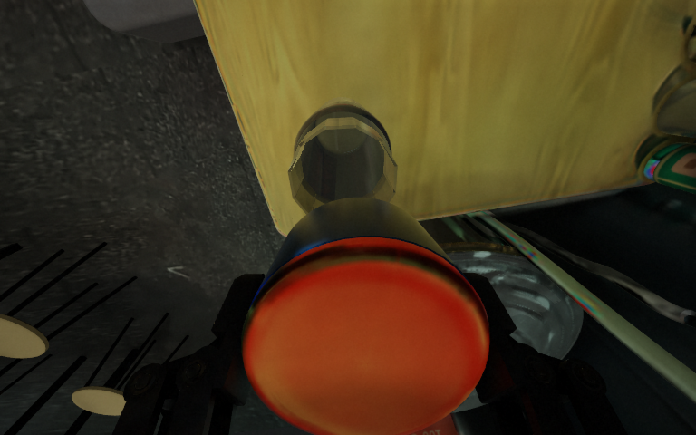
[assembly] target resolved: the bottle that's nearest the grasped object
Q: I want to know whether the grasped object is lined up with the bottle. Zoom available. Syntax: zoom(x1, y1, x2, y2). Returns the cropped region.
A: zoom(140, 5, 570, 435)
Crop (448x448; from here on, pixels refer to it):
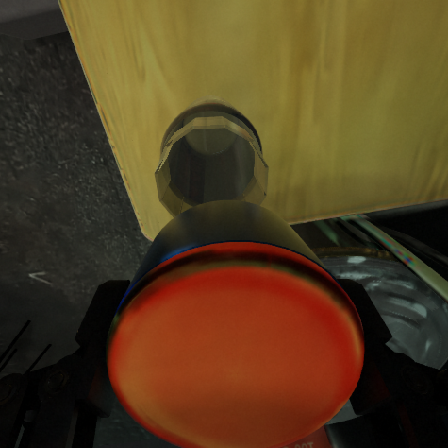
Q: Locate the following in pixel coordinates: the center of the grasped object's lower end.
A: (226, 277)
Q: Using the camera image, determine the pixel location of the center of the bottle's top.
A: (212, 184)
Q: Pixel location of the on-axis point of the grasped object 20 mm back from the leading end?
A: (230, 311)
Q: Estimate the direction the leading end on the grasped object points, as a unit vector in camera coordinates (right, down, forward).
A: [-0.02, -0.30, 0.95]
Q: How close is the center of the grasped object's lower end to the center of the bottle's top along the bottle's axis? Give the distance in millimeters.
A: 40.7 mm
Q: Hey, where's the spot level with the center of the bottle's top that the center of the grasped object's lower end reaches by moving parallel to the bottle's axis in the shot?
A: (221, 224)
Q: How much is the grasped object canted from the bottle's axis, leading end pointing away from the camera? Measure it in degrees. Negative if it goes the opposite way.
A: 12.3
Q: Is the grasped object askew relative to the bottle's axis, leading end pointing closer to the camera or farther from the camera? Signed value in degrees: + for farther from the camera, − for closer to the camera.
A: 12.3
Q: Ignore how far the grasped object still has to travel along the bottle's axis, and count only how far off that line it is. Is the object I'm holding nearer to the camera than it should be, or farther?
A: It's farther than it should be.
